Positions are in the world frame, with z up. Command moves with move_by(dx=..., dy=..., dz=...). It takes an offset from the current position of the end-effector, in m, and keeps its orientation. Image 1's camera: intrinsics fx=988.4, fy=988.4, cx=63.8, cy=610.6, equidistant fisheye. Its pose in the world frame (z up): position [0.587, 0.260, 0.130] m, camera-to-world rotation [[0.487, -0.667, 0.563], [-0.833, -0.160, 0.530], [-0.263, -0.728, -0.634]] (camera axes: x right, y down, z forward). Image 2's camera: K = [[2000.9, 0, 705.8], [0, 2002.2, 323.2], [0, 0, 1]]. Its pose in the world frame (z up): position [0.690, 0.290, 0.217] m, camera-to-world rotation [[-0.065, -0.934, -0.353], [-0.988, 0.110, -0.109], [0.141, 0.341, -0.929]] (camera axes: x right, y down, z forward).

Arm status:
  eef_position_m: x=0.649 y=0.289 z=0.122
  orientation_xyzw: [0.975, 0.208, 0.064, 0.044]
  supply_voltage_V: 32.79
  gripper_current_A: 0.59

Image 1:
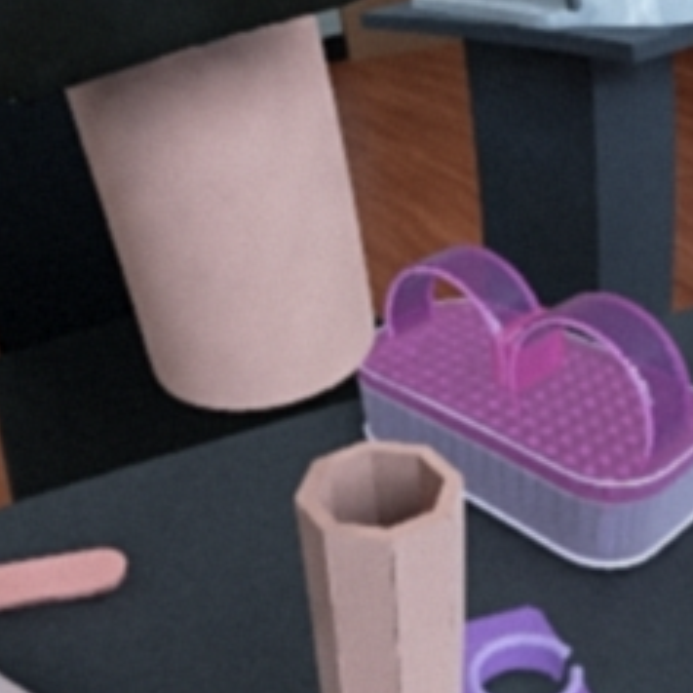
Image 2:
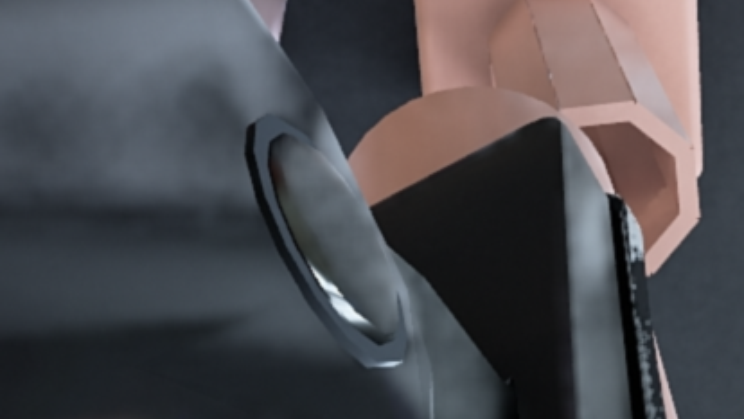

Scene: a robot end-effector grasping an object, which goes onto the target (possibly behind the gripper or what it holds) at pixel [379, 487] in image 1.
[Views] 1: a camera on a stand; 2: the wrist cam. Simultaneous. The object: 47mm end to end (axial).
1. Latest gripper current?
0.59 A
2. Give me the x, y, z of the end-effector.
x=0.649 y=0.289 z=0.122
